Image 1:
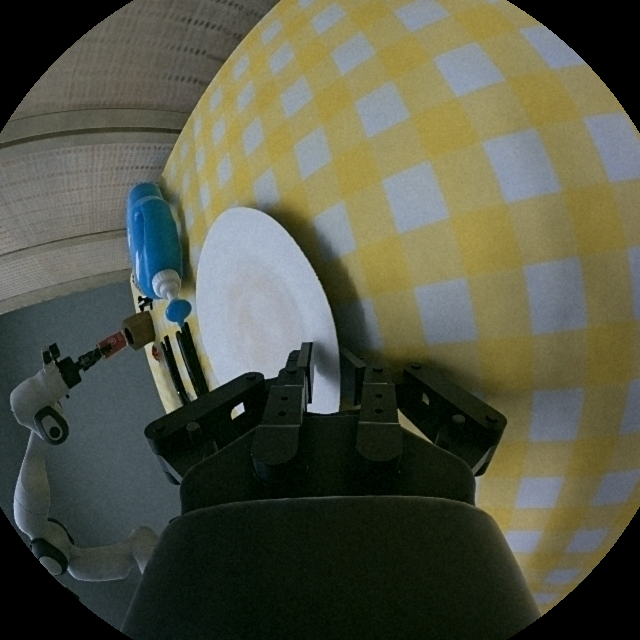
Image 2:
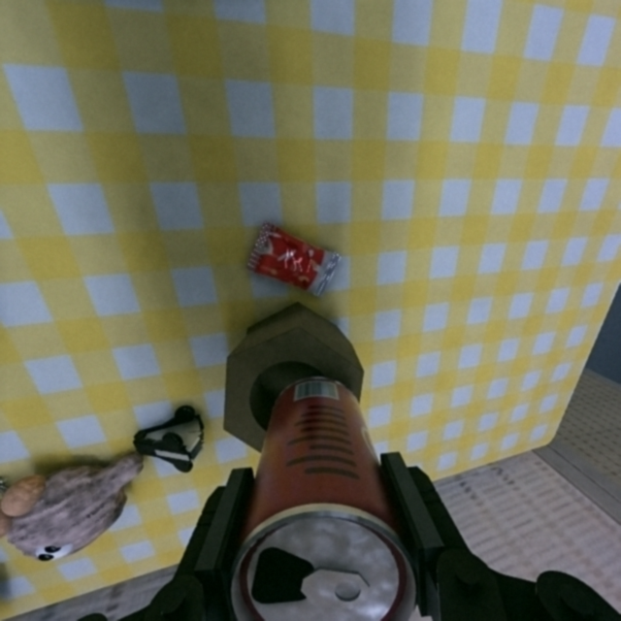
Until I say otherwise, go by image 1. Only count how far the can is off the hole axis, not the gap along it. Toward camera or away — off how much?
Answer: 15 mm away from the camera.

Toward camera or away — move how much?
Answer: 15 mm toward the camera.

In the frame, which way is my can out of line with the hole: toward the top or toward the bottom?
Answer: top

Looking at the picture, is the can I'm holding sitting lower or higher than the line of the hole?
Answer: higher

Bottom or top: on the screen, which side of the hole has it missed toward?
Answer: top
